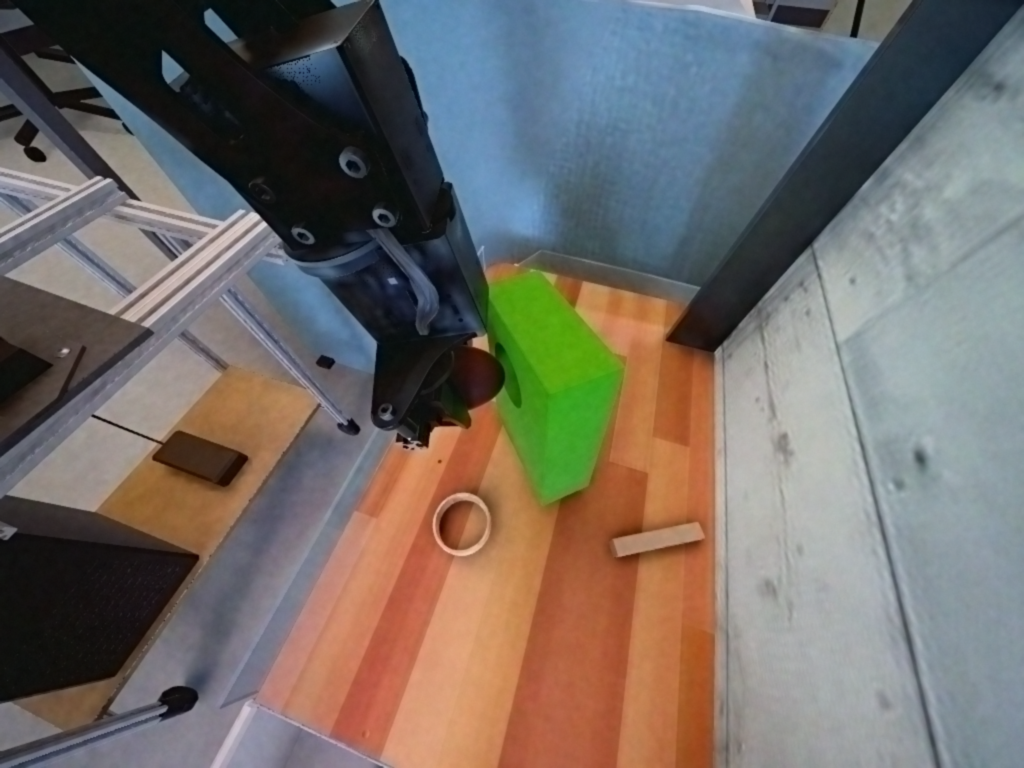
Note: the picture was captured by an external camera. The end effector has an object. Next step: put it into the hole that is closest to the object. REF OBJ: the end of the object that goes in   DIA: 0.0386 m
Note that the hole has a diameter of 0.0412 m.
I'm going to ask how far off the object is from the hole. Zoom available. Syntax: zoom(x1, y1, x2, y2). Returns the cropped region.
zoom(430, 330, 560, 460)
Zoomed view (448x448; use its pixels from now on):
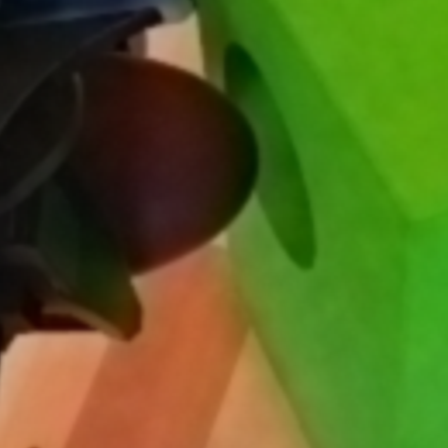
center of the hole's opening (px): [267, 157]
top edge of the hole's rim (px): [228, 43]
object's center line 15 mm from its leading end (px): [168, 161]
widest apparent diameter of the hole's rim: 240 px
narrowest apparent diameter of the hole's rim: 52 px
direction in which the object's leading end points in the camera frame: [1.00, -0.09, 0.00]
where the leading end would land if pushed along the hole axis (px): [276, 147]

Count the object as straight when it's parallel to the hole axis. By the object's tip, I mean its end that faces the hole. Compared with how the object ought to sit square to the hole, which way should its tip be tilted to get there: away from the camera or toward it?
Away from the camera

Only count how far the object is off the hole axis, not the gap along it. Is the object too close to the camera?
Yes.

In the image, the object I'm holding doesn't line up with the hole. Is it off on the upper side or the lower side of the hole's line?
upper

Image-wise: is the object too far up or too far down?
Too far up

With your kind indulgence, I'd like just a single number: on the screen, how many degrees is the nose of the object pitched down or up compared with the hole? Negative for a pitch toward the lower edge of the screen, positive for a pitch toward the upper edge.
-14°

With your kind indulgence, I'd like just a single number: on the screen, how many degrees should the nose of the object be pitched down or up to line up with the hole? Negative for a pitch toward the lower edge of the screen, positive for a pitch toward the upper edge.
+14°
